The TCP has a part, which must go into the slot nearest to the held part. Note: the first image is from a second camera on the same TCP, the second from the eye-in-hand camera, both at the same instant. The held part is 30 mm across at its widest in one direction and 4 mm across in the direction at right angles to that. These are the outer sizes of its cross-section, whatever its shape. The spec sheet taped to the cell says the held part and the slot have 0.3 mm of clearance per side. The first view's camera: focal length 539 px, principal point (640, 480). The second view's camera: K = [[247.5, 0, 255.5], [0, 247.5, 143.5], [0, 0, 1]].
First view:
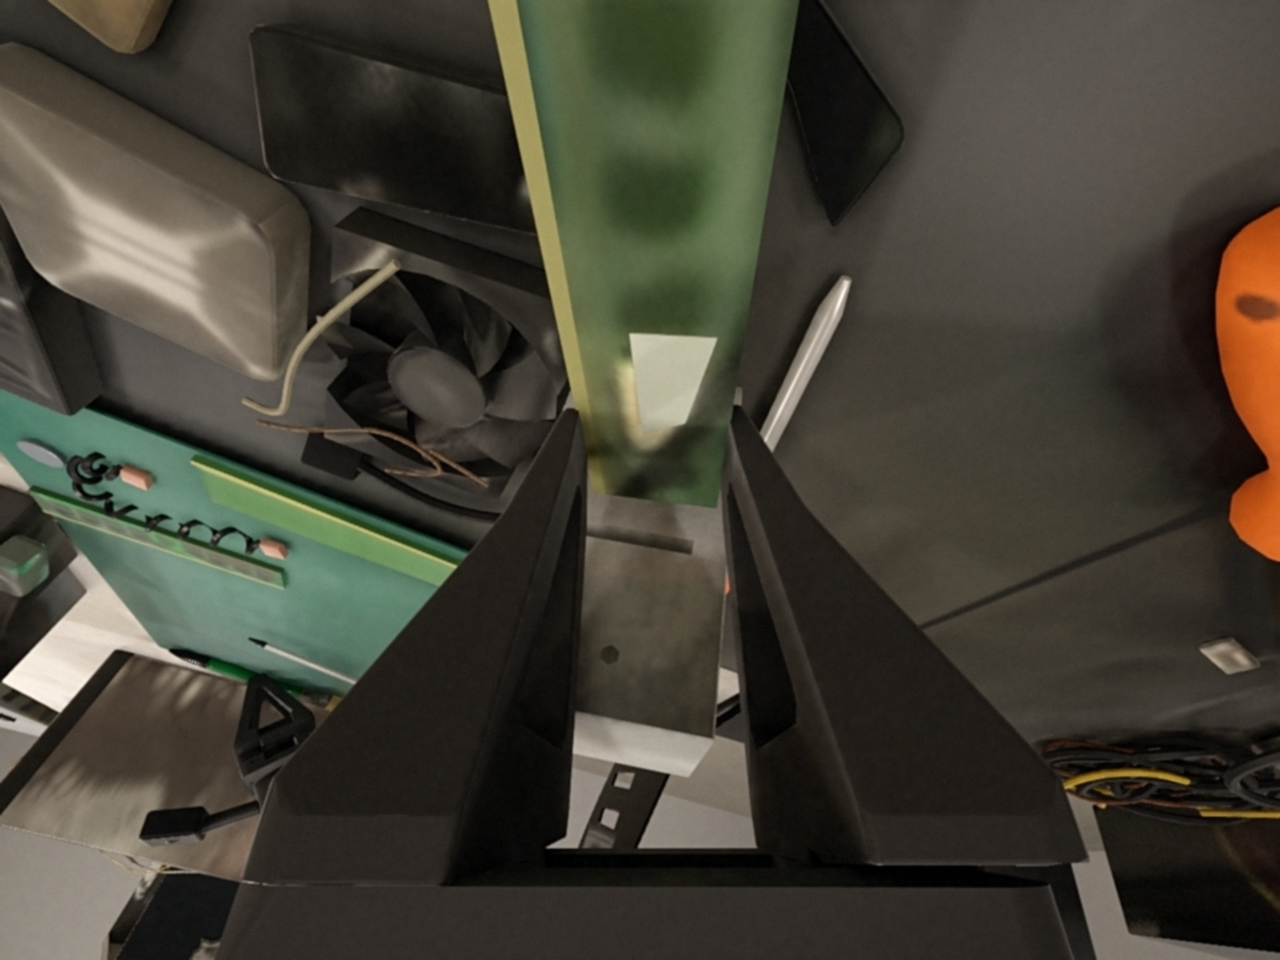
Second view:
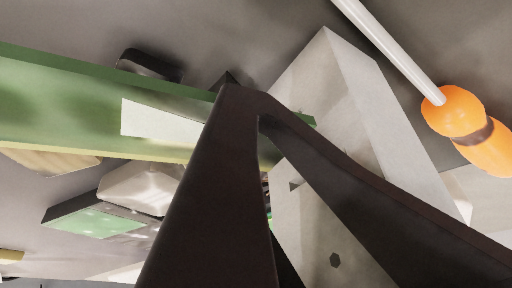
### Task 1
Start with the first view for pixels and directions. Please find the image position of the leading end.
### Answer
(655, 494)
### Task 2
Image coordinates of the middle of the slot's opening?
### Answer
(634, 537)
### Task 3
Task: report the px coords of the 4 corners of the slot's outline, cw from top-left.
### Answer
(579, 519), (694, 540), (692, 555), (575, 534)
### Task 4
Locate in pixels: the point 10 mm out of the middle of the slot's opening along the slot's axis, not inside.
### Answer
(637, 515)
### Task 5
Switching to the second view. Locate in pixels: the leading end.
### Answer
(288, 147)
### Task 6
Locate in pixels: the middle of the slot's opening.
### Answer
(314, 170)
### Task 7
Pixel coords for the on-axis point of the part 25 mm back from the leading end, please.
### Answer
(222, 136)
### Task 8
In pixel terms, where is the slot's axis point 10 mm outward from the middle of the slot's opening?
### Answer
(294, 164)
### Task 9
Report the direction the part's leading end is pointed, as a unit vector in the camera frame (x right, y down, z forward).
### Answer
[0.88, 0.13, 0.46]
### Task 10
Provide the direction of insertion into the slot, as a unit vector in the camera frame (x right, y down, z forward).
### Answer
[0.84, 0.27, 0.46]
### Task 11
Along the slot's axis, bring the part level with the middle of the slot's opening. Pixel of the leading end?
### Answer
(318, 157)
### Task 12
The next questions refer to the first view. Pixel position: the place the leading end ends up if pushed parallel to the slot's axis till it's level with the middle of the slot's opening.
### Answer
(650, 527)
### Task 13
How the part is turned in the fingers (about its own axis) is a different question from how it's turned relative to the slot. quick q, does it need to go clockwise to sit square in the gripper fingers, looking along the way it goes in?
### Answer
no
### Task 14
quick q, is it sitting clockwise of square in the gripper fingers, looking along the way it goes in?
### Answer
yes
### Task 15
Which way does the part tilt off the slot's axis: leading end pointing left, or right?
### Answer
Right
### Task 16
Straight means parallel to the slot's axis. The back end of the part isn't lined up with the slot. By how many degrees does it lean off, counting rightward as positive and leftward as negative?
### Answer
-5°
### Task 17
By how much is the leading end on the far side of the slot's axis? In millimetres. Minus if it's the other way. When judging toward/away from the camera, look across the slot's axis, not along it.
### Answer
+3.7
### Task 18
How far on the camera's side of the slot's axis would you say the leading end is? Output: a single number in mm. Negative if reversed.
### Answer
-3.7
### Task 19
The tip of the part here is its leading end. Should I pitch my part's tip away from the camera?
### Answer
No.
